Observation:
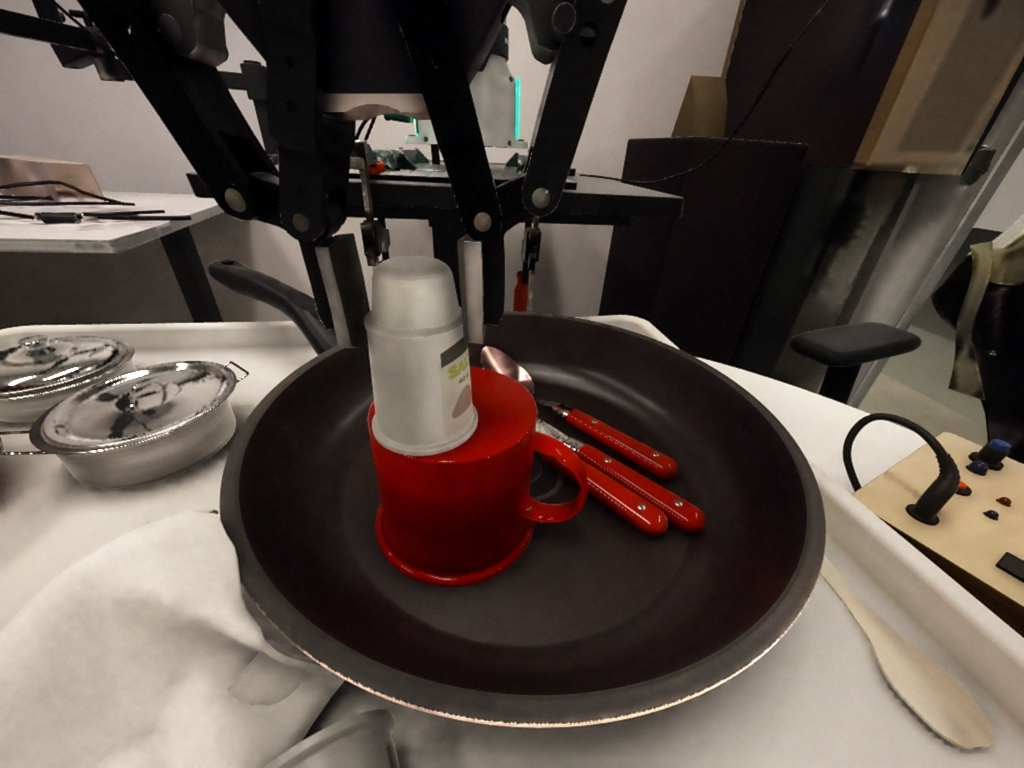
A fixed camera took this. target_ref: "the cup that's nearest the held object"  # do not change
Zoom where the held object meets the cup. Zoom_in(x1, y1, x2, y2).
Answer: zoom_in(90, 170, 570, 650)
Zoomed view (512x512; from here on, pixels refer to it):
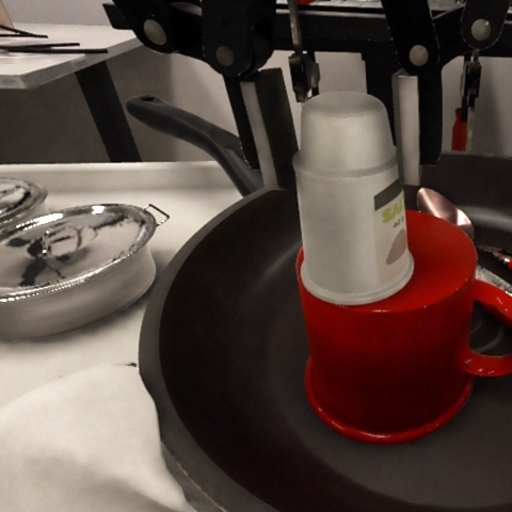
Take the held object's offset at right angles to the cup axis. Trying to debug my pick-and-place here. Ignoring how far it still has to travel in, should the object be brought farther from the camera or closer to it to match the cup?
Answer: Farther
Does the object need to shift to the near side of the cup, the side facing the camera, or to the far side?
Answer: far
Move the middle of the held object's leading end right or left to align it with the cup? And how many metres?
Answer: right, 0.0136 m
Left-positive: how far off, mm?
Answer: 13.6 mm
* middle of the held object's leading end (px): (358, 268)
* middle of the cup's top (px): (389, 250)
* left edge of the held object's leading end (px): (301, 272)
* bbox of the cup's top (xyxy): [295, 208, 477, 312]
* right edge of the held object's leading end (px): (413, 263)
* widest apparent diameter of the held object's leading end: 112 px
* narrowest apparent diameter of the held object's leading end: 66 px
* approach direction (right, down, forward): [-0.05, 0.85, 0.52]
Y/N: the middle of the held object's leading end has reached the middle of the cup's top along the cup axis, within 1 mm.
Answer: yes
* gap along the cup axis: 0.0004 m
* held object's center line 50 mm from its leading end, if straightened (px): (349, 157)
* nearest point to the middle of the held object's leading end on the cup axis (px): (389, 250)
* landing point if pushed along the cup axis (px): (358, 268)
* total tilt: 1 degree
